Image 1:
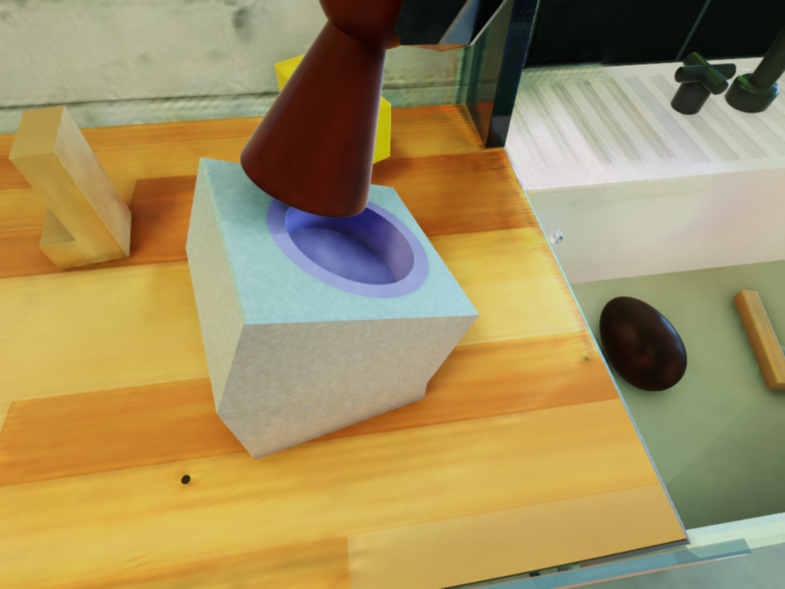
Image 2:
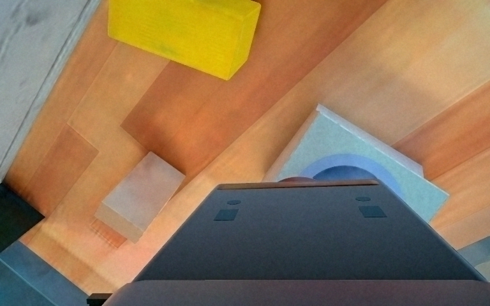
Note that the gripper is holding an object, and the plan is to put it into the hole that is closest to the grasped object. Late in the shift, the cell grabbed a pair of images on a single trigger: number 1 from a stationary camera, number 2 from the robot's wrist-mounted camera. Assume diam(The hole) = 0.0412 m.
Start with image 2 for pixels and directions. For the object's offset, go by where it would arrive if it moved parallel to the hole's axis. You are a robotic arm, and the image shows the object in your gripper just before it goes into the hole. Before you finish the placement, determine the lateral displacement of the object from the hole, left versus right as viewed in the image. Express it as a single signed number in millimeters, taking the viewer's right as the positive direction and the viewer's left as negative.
-19.8 mm
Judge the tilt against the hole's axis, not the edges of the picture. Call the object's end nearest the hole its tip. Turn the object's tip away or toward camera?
toward
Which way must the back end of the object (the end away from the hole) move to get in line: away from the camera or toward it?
Away from the camera
